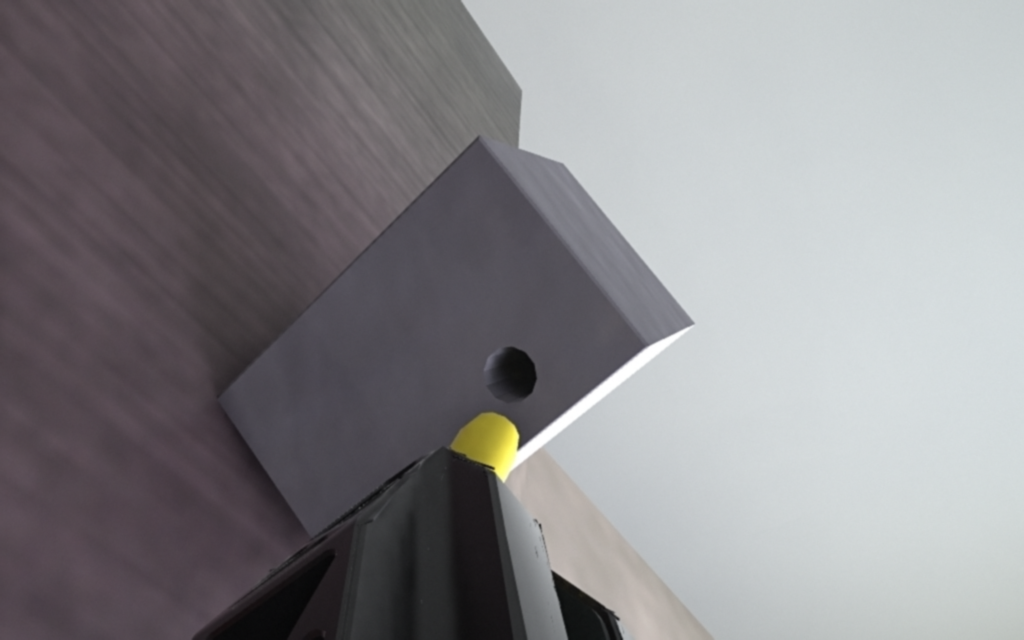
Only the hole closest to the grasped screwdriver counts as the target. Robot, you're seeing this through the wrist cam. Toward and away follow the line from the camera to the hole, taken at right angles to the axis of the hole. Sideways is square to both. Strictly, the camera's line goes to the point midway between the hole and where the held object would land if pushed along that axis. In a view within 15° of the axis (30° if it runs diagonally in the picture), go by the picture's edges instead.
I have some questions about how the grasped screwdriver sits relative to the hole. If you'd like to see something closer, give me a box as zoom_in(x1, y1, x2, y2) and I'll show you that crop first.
zoom_in(440, 310, 640, 510)
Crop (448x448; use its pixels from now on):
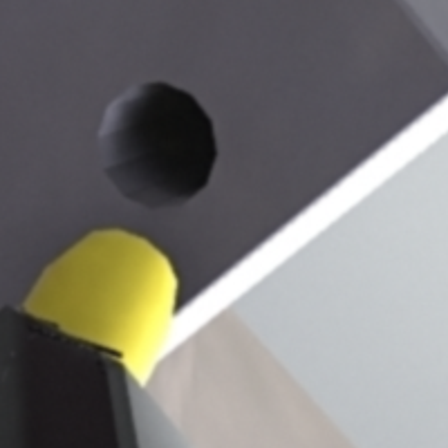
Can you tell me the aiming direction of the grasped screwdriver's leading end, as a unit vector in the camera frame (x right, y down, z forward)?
[0.36, -0.54, 0.76]
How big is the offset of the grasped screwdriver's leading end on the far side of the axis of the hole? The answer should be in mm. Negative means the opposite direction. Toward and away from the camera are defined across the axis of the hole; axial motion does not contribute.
-3.5
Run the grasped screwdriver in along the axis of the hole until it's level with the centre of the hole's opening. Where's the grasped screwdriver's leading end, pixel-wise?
(236, 214)
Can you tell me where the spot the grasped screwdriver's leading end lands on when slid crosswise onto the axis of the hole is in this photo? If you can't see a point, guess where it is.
(33, 190)
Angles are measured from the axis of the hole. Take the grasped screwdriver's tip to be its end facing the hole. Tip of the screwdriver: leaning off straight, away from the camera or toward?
Toward
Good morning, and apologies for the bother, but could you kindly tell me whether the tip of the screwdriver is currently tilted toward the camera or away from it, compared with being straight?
Toward
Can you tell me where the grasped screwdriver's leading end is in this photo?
(125, 272)
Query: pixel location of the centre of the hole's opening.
(156, 145)
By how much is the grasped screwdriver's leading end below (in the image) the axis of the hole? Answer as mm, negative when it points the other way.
6.8
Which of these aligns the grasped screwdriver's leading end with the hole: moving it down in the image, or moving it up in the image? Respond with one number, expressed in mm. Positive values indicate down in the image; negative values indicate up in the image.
-6.8
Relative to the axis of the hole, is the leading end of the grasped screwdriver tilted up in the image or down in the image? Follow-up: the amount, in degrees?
25° up
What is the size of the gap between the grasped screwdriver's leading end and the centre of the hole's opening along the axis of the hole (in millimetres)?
20.9
